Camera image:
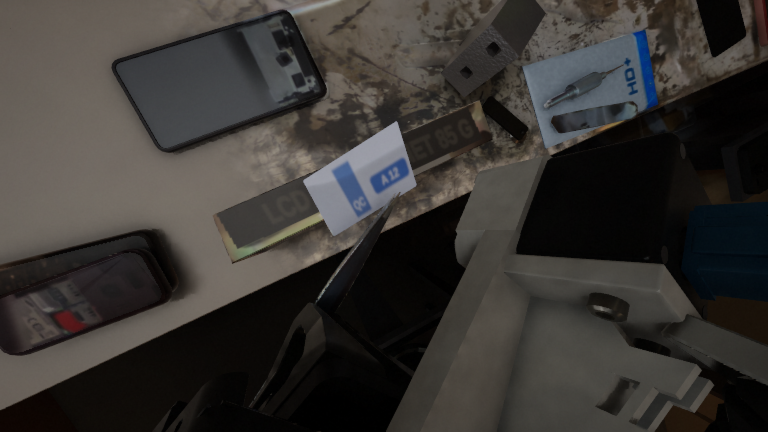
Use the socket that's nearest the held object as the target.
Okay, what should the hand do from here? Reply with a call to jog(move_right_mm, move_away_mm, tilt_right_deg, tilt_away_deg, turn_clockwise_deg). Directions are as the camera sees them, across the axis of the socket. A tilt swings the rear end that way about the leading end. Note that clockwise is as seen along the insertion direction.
jog(0.3, 6.2, -1, -4, -2)
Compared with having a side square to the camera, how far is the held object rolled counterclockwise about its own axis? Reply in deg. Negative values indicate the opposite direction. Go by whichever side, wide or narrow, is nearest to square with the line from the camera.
-17
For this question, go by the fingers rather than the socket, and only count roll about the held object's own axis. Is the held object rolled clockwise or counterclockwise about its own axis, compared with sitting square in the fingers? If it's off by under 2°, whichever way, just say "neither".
counterclockwise
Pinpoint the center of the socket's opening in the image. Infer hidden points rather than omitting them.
(493, 49)
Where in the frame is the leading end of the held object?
(397, 192)
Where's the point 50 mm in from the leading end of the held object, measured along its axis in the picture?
(350, 267)
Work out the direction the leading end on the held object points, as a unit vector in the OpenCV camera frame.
[0.52, -0.82, 0.24]
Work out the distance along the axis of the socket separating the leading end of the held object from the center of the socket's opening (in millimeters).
140.5 mm
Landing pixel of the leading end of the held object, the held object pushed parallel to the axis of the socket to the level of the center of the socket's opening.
(497, 42)
